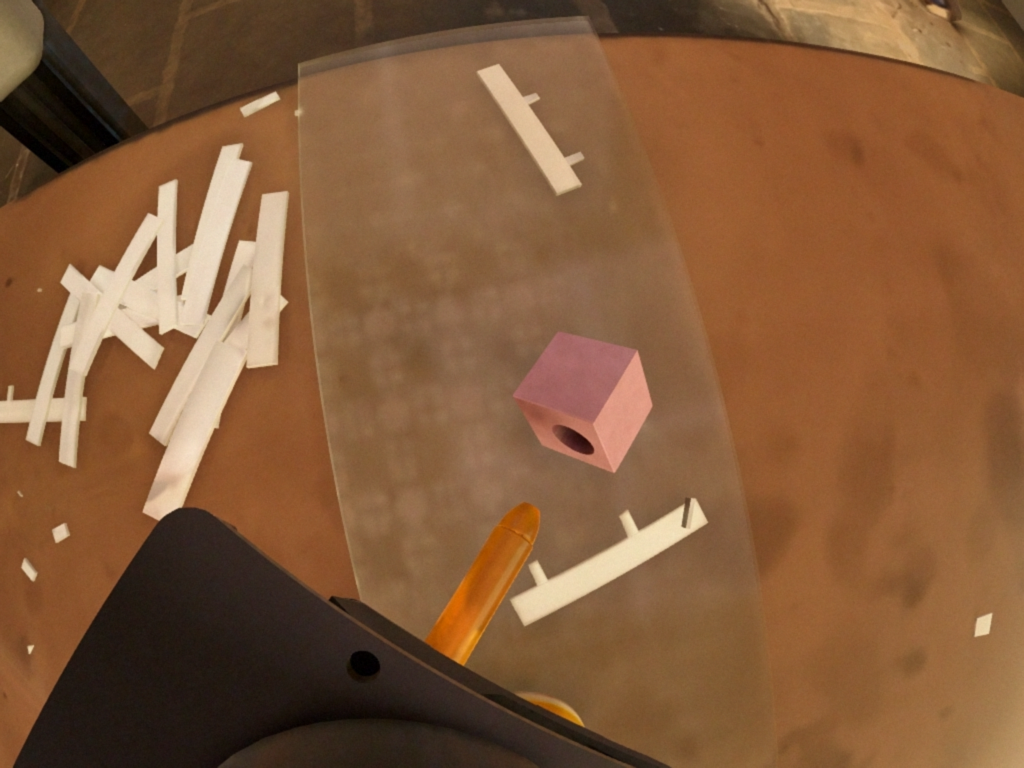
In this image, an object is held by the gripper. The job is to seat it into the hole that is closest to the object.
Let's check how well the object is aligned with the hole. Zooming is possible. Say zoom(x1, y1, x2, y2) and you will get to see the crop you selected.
zoom(360, 380, 660, 680)
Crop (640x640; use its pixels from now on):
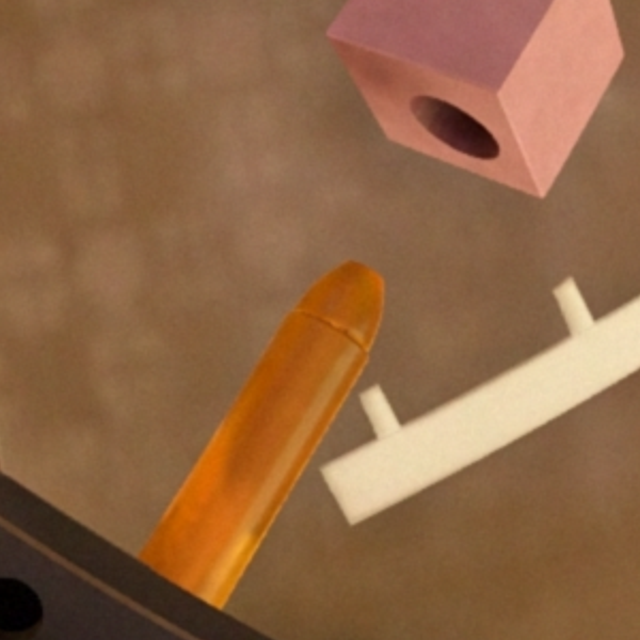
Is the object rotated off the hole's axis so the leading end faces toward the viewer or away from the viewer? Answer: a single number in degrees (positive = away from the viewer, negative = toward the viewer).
4
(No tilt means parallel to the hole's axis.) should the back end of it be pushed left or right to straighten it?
left
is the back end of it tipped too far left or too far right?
right
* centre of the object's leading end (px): x=365, y=271
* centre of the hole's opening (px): x=454, y=128
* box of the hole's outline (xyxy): [409, 95, 499, 159]
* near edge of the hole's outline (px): x=464, y=111
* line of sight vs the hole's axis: 69°
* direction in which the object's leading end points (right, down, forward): [0.49, -0.75, 0.45]
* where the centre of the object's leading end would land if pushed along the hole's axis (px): x=456, y=129
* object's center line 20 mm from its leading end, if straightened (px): x=291, y=382
